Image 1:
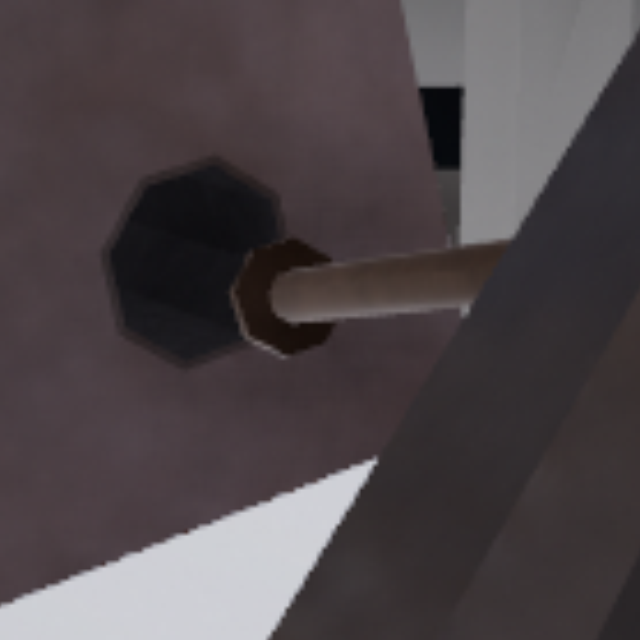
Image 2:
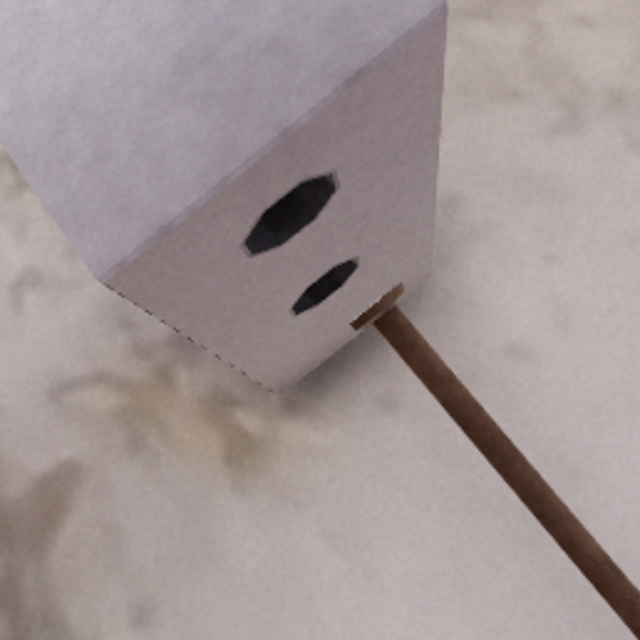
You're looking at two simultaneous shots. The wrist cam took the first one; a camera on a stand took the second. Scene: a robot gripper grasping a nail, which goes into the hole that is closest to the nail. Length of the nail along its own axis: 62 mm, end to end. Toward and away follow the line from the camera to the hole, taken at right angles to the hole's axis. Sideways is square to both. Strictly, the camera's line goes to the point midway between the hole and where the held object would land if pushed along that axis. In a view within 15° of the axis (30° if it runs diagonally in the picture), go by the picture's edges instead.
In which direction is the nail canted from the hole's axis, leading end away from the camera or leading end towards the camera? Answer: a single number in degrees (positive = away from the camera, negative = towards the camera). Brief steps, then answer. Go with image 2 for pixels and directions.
If it were straight, the nail would be seen about 79° from end-on
It's seen about 91° from end-on
Its rear end leans 91 - 79 = 12° away from the camera, so its leading end points towards the camera
So: -12
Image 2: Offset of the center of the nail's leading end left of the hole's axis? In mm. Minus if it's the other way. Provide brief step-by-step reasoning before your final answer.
Leading end at (374, 303), hole at (291, 215)
Gap along the axis ≈ 12.1 mm
Pushed straight in, it lands at (296, 211)
Its miss has a component of 6.1 px right
Scale that way ≈ 10.0 px/mm
Offset = 6.1 / 10.0 = 0.6 mm
So: -0.6
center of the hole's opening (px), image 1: (199, 262)
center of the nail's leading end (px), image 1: (284, 297)
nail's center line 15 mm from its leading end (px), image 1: (401, 283)
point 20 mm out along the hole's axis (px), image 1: (363, 317)
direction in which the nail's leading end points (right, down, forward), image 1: [-0.44, 0.12, 0.89]
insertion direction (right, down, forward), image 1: [-0.50, -0.08, 0.86]
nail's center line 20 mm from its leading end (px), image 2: (518, 473)
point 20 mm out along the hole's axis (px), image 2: (424, 372)
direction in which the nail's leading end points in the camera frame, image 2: [-0.62, -0.77, 0.16]
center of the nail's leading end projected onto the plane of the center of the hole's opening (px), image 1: (190, 265)
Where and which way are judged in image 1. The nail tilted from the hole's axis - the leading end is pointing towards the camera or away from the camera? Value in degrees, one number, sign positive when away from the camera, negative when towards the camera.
8
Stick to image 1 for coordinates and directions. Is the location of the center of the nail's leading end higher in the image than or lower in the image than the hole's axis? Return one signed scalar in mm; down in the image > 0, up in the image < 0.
0.3
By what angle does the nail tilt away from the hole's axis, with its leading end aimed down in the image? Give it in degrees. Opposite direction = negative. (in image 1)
10
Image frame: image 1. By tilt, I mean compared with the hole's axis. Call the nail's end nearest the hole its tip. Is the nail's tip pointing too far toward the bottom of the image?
Yes
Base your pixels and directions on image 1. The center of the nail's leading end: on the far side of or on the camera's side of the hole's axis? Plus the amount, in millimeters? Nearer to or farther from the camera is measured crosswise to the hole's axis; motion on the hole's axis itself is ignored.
0.5 mm to the camera's side
